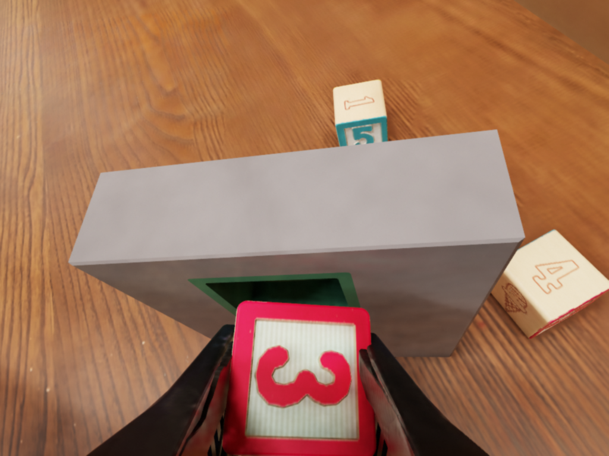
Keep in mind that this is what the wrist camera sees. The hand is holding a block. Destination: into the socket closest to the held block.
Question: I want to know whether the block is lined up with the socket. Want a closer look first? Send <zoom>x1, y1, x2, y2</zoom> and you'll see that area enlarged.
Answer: <zoom>140, 146, 450, 456</zoom>
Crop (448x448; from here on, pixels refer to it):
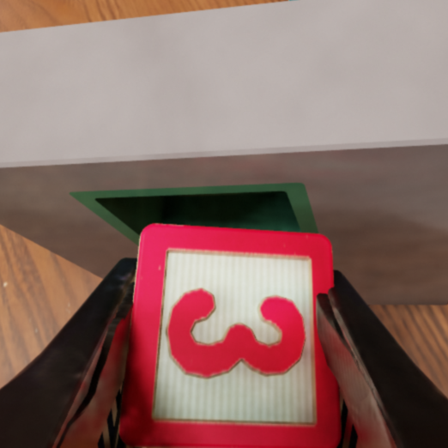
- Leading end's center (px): (228, 251)
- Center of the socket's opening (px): (211, 226)
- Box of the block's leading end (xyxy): [142, 221, 331, 274]
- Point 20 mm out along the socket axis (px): (205, 330)
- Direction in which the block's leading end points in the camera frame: [0.03, -0.88, 0.47]
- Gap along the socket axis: 8.0 mm
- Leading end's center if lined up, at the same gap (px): (209, 265)
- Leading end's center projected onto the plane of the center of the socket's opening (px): (230, 208)
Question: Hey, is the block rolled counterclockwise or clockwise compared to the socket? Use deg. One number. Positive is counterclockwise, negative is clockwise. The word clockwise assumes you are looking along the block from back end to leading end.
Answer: -19
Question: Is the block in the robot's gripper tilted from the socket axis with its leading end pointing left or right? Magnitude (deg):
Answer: Left, 1 degree
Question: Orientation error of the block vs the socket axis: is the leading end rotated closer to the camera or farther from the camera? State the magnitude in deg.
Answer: Closer, 1 degree
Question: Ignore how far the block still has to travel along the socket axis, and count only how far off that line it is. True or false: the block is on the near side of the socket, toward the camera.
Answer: True
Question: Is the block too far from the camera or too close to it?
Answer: Too close to the camera, by 11.4 mm.
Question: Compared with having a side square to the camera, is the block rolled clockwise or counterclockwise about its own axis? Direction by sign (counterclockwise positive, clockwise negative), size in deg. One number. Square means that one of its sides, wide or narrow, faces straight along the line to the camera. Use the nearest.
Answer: -6
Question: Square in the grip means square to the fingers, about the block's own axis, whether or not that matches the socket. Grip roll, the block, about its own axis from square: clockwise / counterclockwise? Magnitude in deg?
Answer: Clockwise, 6 degrees
